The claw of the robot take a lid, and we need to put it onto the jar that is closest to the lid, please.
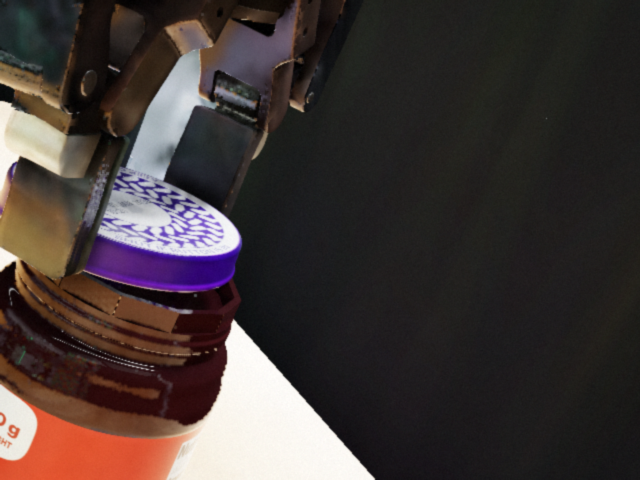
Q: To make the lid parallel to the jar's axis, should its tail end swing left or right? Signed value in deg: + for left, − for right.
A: -3.8

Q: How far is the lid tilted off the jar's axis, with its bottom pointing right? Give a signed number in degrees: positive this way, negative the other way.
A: 3.8

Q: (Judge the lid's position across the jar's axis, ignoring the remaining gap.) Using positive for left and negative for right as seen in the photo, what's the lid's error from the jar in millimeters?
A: +8 mm

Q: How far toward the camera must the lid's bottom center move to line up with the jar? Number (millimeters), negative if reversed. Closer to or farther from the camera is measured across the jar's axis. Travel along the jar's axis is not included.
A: 1

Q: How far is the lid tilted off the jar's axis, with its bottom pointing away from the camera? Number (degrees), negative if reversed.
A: 0.9

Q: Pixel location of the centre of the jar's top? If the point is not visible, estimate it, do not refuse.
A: [141, 258]

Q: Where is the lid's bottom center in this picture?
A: [119, 234]

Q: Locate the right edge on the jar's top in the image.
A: [241, 298]

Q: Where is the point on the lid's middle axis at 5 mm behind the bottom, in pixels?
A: [124, 217]

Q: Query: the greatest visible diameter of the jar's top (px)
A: 219 px

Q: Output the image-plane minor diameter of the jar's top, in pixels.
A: 75 px

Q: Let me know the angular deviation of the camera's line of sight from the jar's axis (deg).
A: 70.0°

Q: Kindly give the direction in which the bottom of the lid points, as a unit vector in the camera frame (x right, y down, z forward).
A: [-0.36, 0.89, 0.27]

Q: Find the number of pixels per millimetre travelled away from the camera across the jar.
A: 1.3

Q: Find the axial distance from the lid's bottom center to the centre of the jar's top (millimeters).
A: 3 mm

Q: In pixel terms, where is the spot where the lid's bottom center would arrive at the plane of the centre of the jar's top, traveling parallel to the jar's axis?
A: [114, 245]

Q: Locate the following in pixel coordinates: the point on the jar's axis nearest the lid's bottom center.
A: [146, 247]
